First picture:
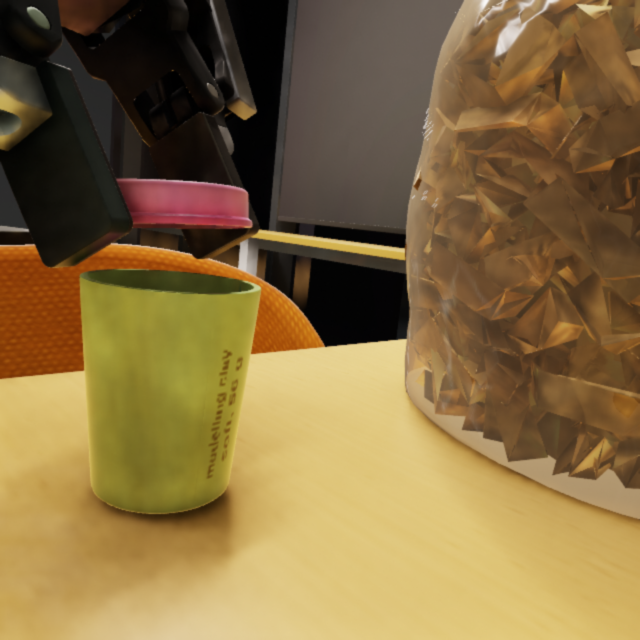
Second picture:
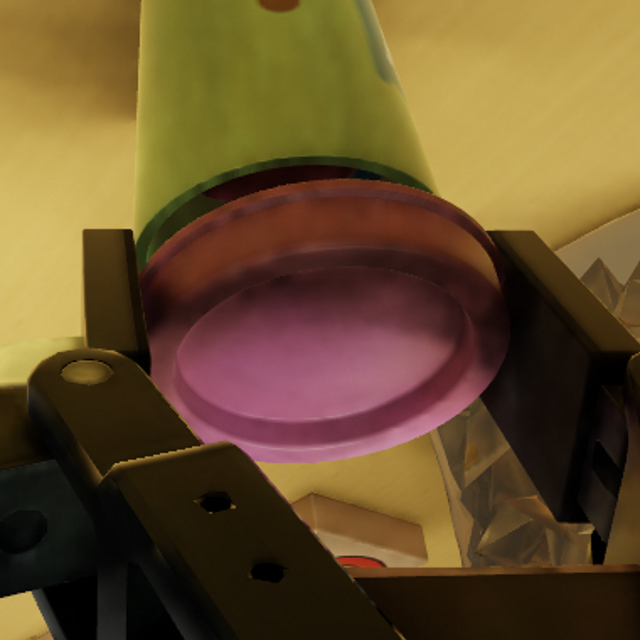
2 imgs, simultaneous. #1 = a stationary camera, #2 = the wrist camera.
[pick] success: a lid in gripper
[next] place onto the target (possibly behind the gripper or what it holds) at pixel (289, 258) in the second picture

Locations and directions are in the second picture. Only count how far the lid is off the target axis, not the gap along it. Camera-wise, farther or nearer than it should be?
Nearer

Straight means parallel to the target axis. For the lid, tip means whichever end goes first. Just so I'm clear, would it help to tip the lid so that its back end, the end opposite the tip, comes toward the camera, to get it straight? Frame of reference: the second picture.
No

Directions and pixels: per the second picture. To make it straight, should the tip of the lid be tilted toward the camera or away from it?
The tip should be tilted 6° toward the camera.

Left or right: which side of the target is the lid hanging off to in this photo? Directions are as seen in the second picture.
right

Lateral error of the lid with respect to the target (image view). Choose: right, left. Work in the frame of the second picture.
Right
